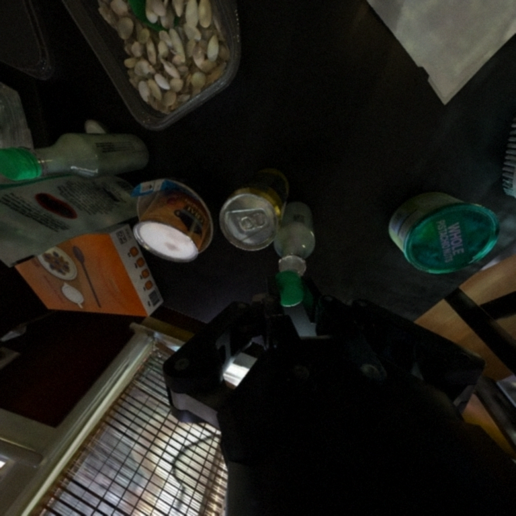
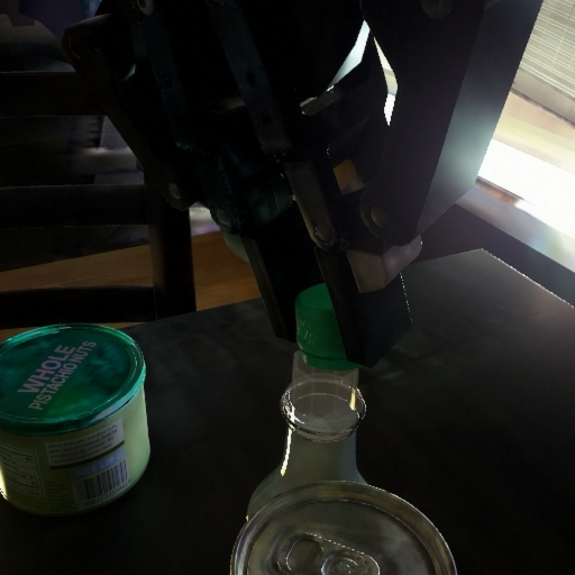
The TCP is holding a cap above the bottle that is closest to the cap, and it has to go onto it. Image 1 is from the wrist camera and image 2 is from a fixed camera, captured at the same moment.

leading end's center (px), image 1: [286, 281]
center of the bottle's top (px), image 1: [291, 276]
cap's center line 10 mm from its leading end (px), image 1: [288, 289]
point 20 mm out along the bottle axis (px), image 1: [290, 290]
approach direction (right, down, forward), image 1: [0.19, -0.51, 0.84]
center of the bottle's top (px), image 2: [325, 362]
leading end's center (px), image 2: [342, 351]
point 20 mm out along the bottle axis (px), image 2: [329, 305]
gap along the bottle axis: 4.4 mm
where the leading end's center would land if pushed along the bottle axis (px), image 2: [341, 363]
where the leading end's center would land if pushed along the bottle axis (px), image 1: [286, 278]

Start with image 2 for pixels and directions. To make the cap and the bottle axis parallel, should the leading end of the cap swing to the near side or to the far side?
far side

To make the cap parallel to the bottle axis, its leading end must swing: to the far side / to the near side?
far side

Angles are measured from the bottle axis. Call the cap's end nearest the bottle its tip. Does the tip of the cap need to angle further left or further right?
Further left

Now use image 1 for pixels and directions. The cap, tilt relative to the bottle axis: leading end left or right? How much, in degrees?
12.1° left
